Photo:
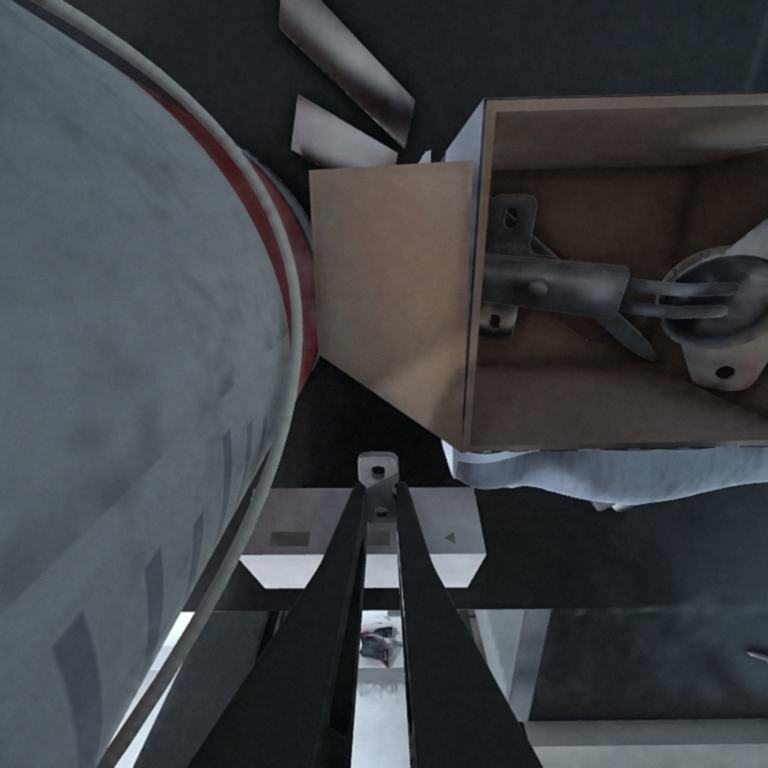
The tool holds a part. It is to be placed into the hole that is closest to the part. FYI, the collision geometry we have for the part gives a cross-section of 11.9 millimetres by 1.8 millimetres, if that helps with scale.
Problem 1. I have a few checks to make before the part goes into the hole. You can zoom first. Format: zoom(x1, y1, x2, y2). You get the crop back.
zoom(310, 440, 460, 590)
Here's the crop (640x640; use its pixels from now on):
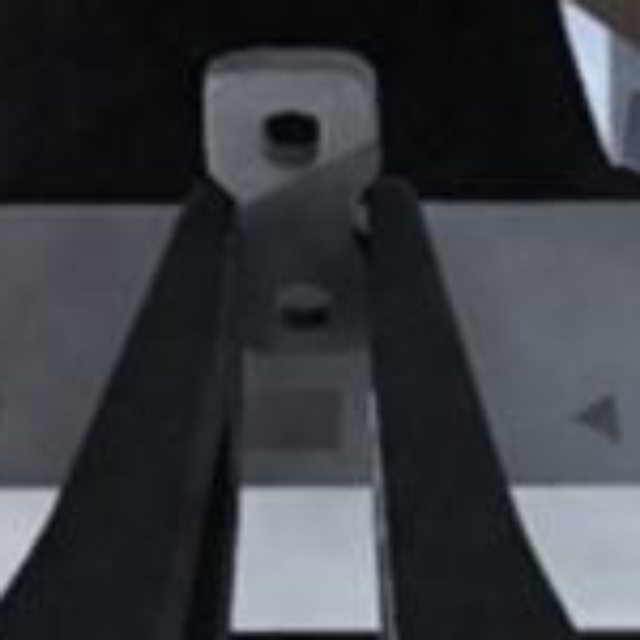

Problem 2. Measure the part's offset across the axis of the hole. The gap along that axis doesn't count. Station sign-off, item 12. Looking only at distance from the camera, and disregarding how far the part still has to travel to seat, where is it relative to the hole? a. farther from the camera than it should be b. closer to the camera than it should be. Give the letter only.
b

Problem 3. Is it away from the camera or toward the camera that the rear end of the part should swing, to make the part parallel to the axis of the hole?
Toward

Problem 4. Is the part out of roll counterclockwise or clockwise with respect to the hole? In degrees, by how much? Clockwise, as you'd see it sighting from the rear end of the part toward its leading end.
Clockwise, 1°

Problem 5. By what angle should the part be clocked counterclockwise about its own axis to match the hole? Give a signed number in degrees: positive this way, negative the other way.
+1

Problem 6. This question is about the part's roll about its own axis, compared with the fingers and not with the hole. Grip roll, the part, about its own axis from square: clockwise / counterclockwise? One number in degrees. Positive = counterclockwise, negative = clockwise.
0

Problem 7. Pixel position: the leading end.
(307, 346)

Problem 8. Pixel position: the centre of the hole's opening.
(258, 419)

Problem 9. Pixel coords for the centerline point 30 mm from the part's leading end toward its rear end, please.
(293, 137)

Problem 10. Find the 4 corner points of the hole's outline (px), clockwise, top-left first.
(175, 389), (341, 388), (342, 450), (172, 451)

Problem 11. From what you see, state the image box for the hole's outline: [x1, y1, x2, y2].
[172, 388, 342, 451]

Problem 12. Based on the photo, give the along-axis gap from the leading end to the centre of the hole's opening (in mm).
23.2 mm

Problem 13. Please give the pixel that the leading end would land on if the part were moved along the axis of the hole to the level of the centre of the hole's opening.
(309, 449)

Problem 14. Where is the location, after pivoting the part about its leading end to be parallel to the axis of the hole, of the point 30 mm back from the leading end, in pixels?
(302, 163)
